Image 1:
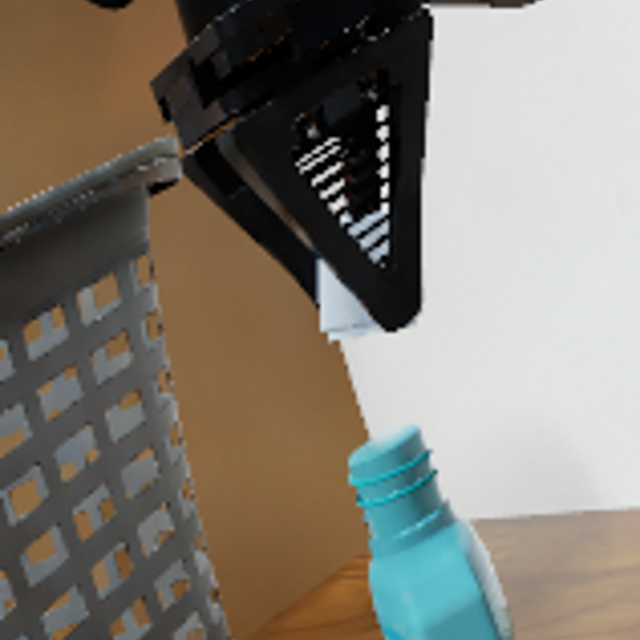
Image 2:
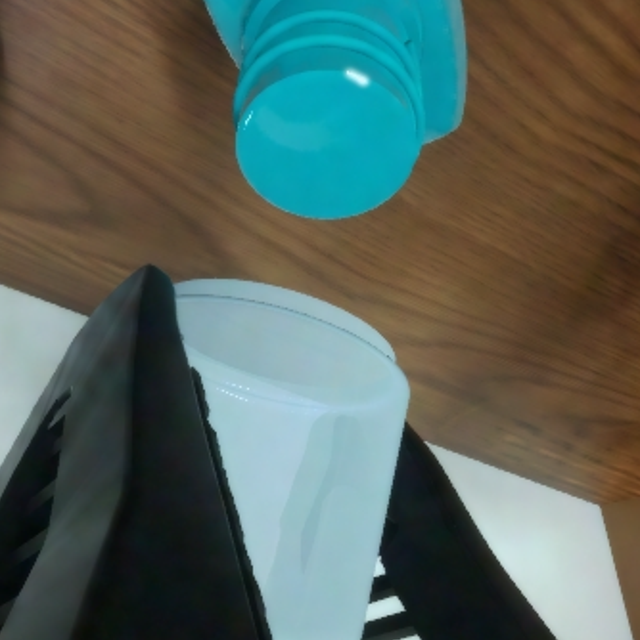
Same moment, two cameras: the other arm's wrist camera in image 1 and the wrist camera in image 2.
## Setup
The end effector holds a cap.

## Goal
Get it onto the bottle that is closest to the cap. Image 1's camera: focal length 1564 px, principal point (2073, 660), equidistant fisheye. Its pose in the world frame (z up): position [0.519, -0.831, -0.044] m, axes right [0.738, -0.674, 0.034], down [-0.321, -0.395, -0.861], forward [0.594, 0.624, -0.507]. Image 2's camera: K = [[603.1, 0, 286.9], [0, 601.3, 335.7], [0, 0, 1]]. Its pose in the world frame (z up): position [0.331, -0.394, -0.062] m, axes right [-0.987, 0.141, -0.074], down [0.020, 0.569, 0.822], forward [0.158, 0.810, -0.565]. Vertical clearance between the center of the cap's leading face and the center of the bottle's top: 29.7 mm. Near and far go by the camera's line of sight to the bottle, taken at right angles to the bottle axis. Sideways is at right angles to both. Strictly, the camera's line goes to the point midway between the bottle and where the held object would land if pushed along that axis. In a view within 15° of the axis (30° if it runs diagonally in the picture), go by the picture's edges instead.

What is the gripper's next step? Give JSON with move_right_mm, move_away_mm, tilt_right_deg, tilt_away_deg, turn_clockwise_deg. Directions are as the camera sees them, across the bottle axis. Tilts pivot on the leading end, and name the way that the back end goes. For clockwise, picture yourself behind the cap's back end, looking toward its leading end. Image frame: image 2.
{"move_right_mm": 4.8, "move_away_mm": -4.5, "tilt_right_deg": 9, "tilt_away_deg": -12, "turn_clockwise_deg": 0}
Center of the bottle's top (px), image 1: (382, 441)
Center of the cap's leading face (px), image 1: (372, 333)
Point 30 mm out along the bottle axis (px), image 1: (354, 341)
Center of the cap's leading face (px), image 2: (273, 341)
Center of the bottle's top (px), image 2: (324, 158)
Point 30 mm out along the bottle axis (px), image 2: (314, 325)
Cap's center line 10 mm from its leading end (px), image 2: (252, 418)
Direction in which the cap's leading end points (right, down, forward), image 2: [0.23, -0.90, 0.38]
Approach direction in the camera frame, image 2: [0.07, -0.82, 0.56]
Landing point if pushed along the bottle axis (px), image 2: (290, 179)
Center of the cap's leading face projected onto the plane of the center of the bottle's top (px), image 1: (400, 431)

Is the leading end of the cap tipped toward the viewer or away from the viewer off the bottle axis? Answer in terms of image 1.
Toward

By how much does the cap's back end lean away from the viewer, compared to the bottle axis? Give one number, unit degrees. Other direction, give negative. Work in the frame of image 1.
6
